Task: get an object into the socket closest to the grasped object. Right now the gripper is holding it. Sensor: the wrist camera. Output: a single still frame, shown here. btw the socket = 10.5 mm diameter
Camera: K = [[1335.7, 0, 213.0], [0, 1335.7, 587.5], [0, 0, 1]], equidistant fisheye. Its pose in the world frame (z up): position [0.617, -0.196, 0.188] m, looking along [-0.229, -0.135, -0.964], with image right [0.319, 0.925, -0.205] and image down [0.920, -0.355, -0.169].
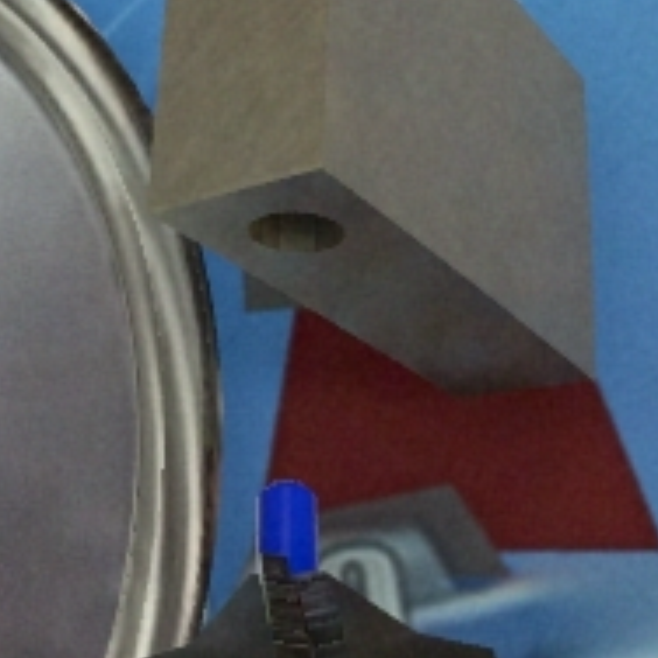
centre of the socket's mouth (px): [296, 232]
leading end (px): [286, 487]
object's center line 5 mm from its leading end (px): [286, 532]
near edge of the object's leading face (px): [286, 475]
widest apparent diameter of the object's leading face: 58 px
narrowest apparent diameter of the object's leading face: 23 px
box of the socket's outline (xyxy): [248, 211, 345, 252]
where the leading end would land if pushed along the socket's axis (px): [297, 241]

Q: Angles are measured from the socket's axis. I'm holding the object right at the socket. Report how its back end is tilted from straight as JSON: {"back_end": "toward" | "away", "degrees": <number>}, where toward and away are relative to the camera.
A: {"back_end": "toward", "degrees": 10}

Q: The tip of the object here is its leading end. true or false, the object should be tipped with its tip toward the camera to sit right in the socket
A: true

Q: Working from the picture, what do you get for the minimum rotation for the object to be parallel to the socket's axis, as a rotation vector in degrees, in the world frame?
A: [4, 8, -5]

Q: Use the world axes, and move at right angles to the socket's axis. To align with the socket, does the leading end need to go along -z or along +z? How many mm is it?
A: +z, 2.2 mm

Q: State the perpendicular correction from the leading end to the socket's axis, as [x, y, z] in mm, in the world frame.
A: [0.1, 0.2, 2.2]

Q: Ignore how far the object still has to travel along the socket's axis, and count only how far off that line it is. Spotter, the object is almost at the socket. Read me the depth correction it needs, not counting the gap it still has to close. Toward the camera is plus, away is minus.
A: +2.2 mm

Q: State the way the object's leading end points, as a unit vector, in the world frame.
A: [-0.94, 0.30, -0.16]
